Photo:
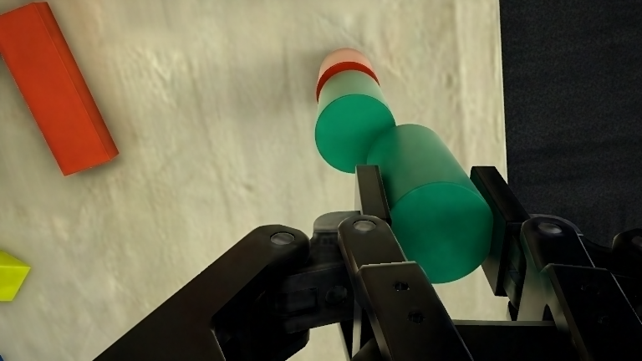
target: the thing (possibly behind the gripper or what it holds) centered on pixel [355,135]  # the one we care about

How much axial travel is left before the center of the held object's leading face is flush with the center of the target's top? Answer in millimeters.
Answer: Hard to tell from nearly end-on: about 0 to 11 mm. A side view would help.

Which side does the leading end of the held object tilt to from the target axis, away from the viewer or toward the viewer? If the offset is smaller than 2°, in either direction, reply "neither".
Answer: neither

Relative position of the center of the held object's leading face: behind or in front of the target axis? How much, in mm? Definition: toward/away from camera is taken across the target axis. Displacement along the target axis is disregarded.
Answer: 14.9 mm behind

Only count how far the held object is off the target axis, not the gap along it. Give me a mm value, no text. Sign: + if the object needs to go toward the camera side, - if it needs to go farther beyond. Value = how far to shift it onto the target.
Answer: 14.9

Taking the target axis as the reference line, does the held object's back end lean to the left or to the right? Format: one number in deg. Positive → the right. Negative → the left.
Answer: +1
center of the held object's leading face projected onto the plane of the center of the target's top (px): (406, 161)
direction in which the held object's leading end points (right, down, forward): [0.01, -0.34, 0.94]
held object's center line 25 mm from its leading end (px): (418, 188)
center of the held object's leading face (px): (407, 163)
